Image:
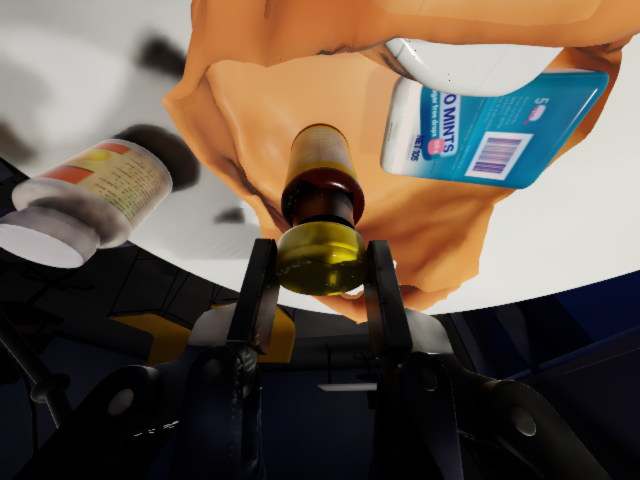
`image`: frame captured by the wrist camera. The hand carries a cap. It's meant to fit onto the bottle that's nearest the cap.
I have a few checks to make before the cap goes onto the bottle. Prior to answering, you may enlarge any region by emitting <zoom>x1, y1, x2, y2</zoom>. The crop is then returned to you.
<zoom>240, 190, 380, 330</zoom>
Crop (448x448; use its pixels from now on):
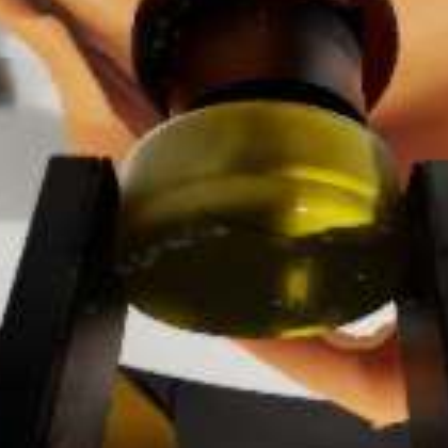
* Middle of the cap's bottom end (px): (259, 192)
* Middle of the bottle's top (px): (269, 158)
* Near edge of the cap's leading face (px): (254, 100)
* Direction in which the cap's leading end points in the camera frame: [-0.01, -0.80, 0.60]
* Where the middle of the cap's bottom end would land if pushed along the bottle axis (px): (258, 147)
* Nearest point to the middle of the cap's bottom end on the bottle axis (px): (271, 203)
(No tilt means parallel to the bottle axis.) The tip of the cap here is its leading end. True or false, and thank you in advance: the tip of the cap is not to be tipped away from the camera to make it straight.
False
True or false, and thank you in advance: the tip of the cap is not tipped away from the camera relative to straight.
True
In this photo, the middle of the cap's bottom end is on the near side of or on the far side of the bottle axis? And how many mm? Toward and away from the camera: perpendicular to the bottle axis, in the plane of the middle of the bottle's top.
Near side, 2.7 mm
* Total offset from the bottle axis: 3.2 mm
